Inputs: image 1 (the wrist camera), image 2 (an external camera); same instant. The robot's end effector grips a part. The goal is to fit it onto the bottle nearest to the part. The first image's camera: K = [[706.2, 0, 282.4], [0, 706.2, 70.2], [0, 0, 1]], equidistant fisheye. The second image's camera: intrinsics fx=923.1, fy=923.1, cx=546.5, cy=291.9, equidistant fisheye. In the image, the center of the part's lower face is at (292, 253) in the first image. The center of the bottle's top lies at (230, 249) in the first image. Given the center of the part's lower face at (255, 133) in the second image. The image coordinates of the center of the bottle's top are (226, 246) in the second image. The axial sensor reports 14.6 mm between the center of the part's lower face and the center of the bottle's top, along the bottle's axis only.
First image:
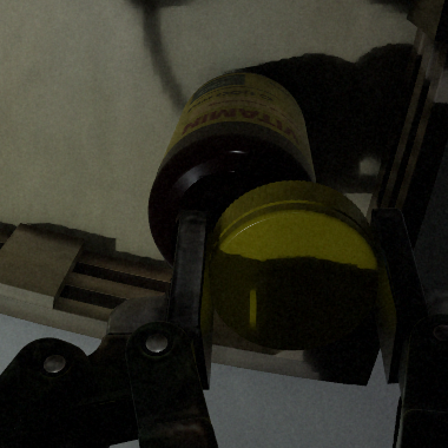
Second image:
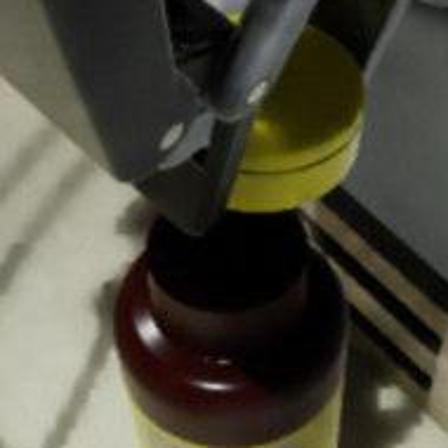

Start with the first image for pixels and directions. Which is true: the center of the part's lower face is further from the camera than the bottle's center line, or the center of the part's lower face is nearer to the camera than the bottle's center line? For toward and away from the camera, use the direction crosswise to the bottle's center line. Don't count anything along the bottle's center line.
nearer

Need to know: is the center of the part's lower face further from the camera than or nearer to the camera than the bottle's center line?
nearer

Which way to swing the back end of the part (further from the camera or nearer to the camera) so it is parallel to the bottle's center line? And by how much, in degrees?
5° nearer

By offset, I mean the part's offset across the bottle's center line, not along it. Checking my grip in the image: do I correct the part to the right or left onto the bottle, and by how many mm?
Left, 15.6 mm

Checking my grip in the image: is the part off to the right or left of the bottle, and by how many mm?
Right, 15.6 mm

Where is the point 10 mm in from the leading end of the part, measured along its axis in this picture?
(293, 276)

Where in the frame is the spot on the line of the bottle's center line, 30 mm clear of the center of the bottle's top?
(224, 308)

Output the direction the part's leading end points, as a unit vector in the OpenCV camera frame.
[-0.02, -0.29, 0.96]

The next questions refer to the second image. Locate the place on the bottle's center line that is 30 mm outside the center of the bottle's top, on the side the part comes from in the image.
(223, 129)

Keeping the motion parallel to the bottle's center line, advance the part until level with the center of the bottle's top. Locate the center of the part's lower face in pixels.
(254, 185)

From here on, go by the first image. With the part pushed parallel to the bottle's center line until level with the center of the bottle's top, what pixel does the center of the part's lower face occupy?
(290, 228)

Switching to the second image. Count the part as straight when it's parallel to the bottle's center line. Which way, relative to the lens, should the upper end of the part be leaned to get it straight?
Away from the lens

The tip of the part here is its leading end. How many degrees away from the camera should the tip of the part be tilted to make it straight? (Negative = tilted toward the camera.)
-3°

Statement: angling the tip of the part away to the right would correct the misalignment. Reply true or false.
true

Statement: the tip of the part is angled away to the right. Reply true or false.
false

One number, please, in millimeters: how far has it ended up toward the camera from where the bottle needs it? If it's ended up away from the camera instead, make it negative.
-15.9 mm

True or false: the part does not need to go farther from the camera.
True
